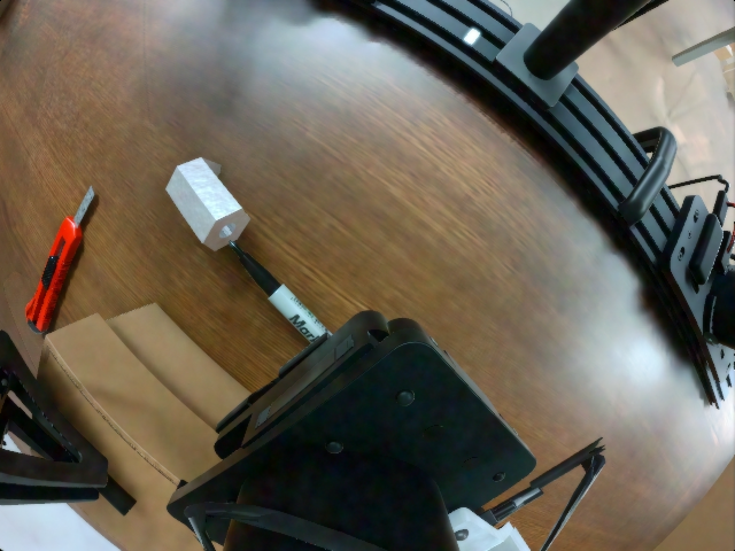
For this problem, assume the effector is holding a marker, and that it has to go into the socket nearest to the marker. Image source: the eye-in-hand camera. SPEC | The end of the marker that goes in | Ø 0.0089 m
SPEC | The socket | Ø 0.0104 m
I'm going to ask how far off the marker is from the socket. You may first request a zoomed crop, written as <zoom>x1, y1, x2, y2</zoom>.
<zoom>170, 200, 290, 320</zoom>
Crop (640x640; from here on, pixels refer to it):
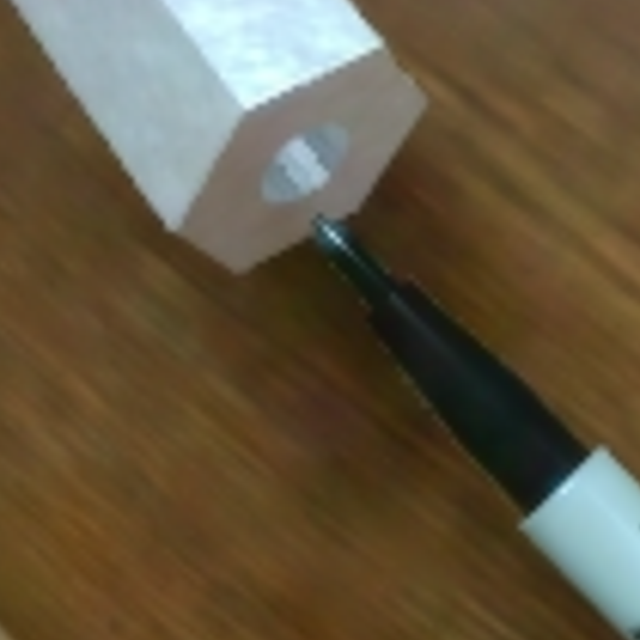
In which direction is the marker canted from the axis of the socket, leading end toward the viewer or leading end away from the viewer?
Toward
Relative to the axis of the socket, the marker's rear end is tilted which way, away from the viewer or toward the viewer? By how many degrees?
Away, 17°
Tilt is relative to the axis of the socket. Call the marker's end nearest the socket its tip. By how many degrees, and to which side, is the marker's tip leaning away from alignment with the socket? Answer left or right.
3 degrees, left
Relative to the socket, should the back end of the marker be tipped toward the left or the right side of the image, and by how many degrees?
Toward the left side, 3 degrees
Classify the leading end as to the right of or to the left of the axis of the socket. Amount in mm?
Left, 2 mm
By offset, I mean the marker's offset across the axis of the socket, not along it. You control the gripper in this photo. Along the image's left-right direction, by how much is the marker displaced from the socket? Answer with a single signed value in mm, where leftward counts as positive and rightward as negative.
+2 mm
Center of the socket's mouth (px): [305, 164]
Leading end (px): [314, 216]
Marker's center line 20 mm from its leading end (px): [452, 370]
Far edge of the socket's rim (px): [320, 184]
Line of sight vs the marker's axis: 80°
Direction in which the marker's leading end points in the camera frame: [-0.66, -0.73, -0.19]
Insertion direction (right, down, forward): [-0.68, -0.72, 0.11]
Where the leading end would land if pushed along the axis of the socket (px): [278, 169]
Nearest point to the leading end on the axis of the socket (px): [341, 210]
